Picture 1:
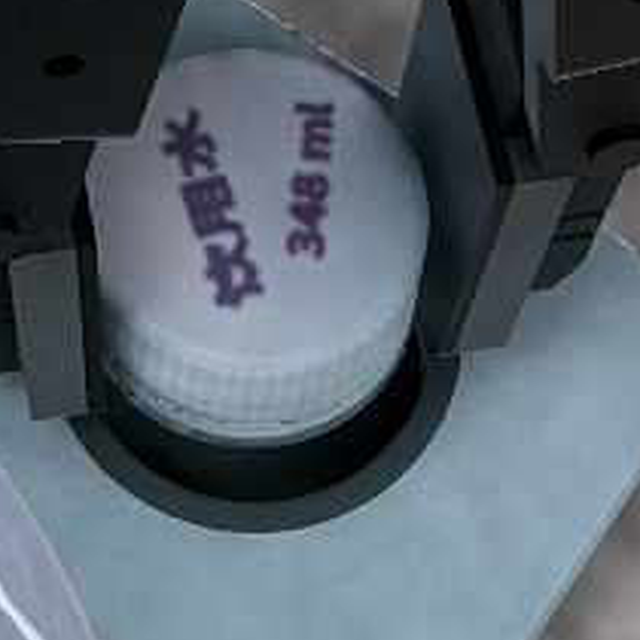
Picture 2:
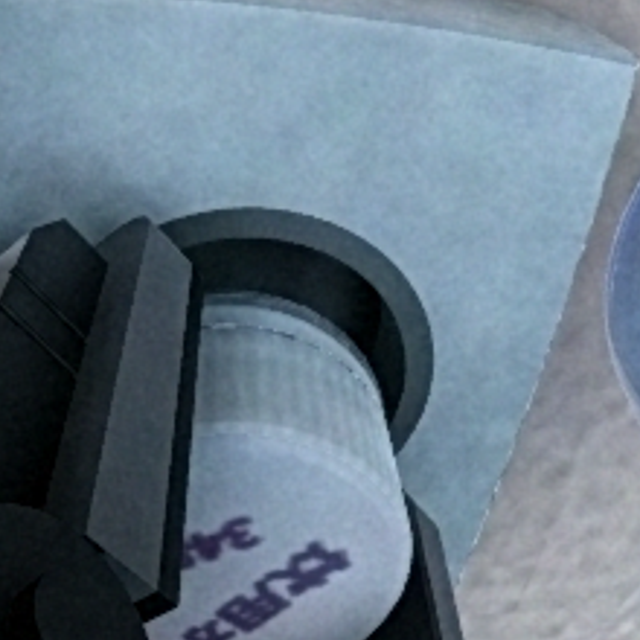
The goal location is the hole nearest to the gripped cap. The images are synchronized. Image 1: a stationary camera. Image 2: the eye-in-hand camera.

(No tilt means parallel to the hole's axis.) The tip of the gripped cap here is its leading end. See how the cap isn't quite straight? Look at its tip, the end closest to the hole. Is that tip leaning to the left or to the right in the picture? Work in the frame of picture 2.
Right
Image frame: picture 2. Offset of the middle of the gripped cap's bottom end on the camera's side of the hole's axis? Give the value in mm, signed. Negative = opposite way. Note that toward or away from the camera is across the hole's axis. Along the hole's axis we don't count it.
-2
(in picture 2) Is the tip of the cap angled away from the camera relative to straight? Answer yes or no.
yes
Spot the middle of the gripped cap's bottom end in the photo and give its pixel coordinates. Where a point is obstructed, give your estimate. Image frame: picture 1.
(248, 287)
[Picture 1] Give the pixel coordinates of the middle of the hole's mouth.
(255, 330)
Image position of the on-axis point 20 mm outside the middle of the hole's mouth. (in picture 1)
(259, 256)
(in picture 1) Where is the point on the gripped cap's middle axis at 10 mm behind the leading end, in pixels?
(255, 246)
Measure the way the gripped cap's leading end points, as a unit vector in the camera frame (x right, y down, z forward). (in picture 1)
[-0.14, 0.34, 0.93]
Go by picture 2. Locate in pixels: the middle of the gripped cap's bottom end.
(219, 434)
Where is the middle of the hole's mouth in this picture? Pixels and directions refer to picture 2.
(239, 391)
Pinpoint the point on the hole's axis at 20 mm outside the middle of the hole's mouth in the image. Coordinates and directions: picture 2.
(263, 540)
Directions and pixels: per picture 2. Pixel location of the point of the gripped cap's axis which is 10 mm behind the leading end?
(223, 505)
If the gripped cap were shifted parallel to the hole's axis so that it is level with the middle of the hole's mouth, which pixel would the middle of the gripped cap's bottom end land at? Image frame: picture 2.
(216, 409)
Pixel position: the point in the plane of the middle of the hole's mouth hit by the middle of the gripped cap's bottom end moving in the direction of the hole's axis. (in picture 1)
(247, 301)
